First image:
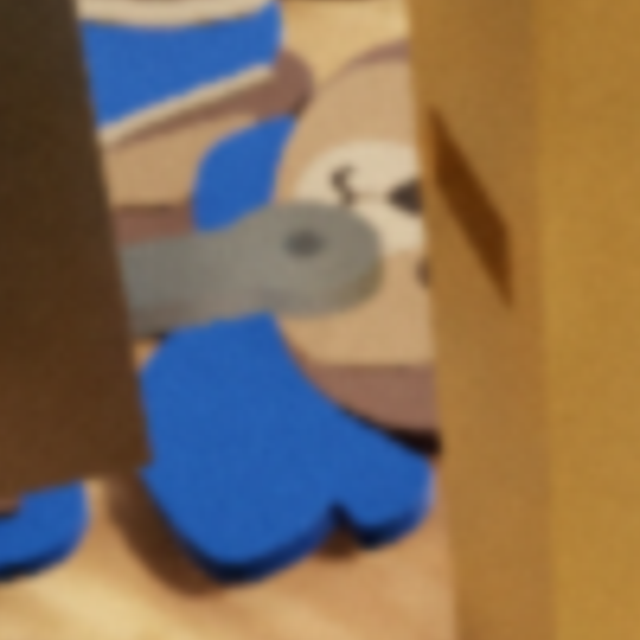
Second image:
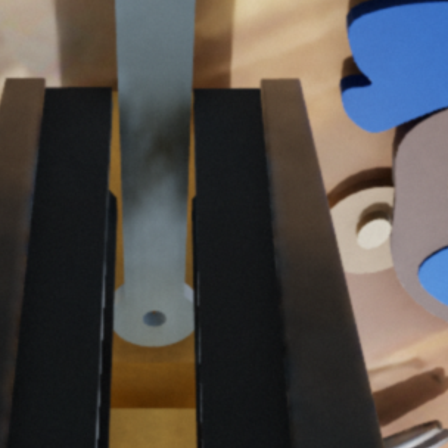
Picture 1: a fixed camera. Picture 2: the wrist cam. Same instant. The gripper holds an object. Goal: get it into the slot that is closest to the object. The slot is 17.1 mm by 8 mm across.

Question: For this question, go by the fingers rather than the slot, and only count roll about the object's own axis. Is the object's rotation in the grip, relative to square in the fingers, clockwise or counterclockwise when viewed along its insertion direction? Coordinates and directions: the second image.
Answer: Counterclockwise

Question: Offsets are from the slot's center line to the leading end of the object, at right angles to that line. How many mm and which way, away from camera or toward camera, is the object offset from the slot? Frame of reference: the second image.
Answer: 2.0 mm away from the camera.

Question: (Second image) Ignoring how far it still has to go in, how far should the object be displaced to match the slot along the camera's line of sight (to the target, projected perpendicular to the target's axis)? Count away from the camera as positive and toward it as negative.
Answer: -2.0 mm
